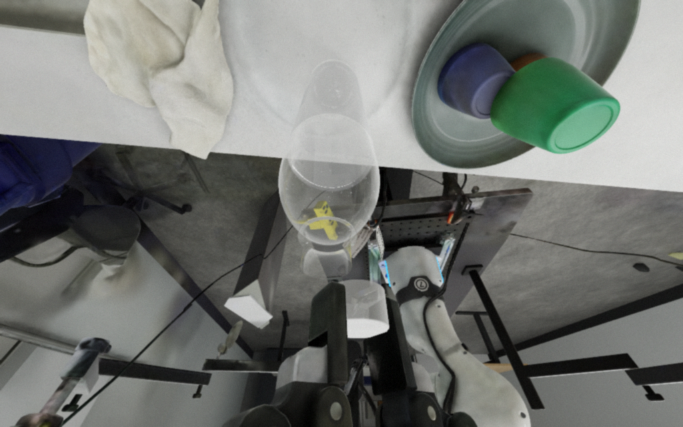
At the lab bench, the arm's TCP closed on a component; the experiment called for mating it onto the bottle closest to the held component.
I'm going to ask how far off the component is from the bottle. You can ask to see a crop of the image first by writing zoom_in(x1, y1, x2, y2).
zoom_in(270, 190, 450, 370)
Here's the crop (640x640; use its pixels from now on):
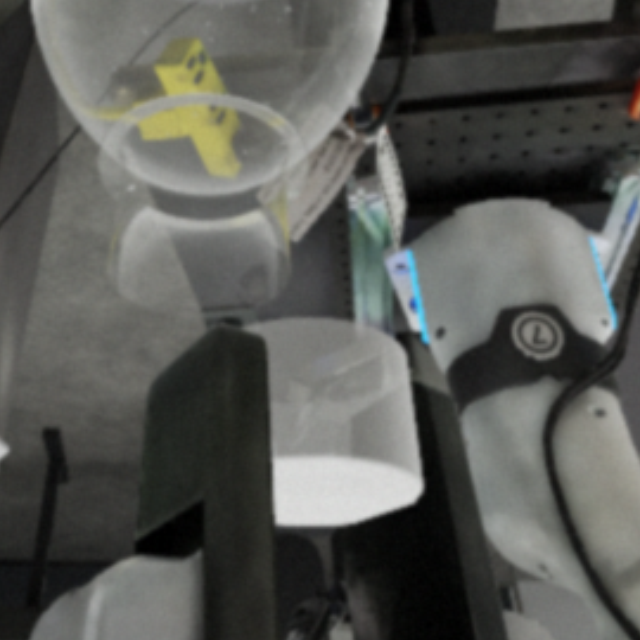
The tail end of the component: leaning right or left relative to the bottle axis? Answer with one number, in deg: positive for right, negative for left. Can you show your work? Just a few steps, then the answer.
Leading end at x=306, y=364
10 mm back along its center line: x=308, y=435
If it were straight, that would be at x=310, y=435
The difference has a component of 2.1 px left
At about 7.18 px/mm, that's 2.1 / 7.18 = 0.3 mm
Its tail end leans asin(0.3 / 10) = 2° that way, so its leading end points right
Answer: -2
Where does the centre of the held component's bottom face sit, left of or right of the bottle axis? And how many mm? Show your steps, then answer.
Leading end at x=306, y=364, bottle at x=203, y=174
Gap along the axis ≈ 24.4 mm
Pushed straight on, it lands at x=297, y=224
Its miss has a component of 92.7 px right
Scale that way ≈ 6.11 px/mm
Offset = 92.7 / 6.11 = 15.2 mm
Answer: Right, 15.2 mm
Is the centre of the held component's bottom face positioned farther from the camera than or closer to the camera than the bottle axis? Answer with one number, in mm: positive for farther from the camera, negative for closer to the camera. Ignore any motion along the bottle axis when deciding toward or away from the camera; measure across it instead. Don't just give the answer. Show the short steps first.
Leading end at x=306, y=364, bottle at x=203, y=174
Gap along the axis ≈ 24.4 mm
Pushed straight on, it lands at x=297, y=224
Its miss has a component of 51.6 px farther from the camera
Scale that way ≈ 3.55 px/mm
Offset = 51.6 / 3.55 = 14.5 mm
Answer: 14.5
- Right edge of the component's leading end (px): x=406, y=366
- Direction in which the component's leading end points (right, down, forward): [0.02, -0.72, 0.70]
